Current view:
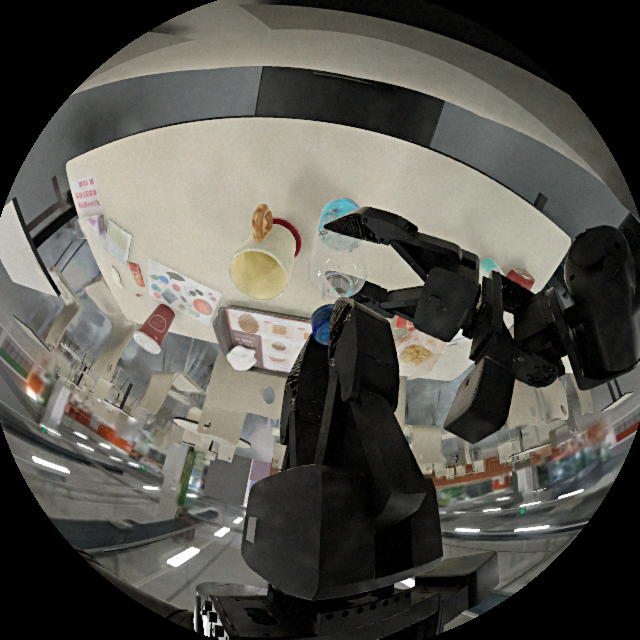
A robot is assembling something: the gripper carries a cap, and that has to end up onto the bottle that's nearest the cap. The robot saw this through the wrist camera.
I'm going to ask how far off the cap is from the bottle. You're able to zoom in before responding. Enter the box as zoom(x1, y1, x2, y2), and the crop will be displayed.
zoom(280, 270, 380, 370)
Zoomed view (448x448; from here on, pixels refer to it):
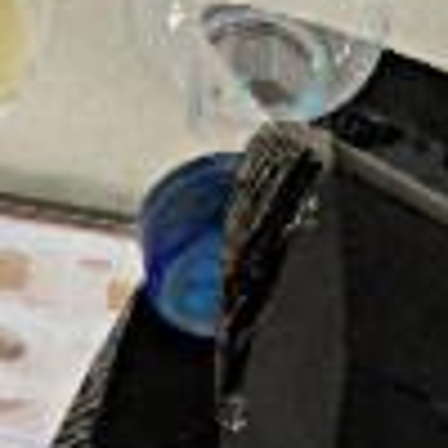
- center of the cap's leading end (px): [223, 216]
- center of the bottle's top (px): [249, 120]
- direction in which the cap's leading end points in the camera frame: [-0.11, -0.70, 0.71]
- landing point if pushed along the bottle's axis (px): [233, 110]
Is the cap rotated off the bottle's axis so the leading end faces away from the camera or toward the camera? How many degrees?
away, 3 degrees
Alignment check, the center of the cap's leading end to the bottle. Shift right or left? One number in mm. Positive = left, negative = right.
-3.3
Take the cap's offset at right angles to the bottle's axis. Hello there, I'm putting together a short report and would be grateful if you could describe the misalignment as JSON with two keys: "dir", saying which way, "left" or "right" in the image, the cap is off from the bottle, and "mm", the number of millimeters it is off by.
{"dir": "left", "mm": 3.3}
